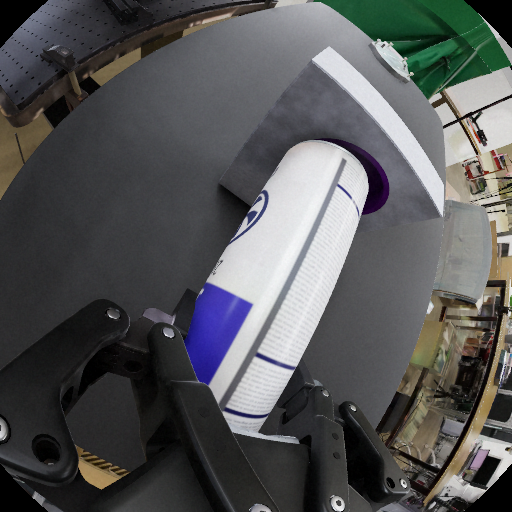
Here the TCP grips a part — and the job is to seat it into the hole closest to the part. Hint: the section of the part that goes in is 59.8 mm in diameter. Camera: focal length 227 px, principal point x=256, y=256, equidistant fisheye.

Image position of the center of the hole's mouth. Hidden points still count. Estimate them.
x=338, y=181
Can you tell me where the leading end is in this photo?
x=326, y=174
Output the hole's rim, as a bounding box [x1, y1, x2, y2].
[297, 143, 383, 211]
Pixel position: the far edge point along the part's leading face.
x=316, y=197
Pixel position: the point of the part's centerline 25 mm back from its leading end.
x=313, y=201
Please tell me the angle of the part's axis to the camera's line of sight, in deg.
48
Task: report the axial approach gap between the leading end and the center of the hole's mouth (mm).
3.3
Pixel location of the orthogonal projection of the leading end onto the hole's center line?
x=337, y=184
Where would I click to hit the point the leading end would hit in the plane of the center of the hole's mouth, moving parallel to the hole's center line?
x=327, y=171
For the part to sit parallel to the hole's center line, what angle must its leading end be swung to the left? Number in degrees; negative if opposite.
-1
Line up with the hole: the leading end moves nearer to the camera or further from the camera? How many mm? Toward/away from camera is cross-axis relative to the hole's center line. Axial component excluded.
3.8 mm further
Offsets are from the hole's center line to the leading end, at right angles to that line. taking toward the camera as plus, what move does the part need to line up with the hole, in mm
-3.8 mm
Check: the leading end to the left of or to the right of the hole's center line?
Left
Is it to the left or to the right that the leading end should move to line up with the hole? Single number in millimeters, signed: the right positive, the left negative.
+9.6
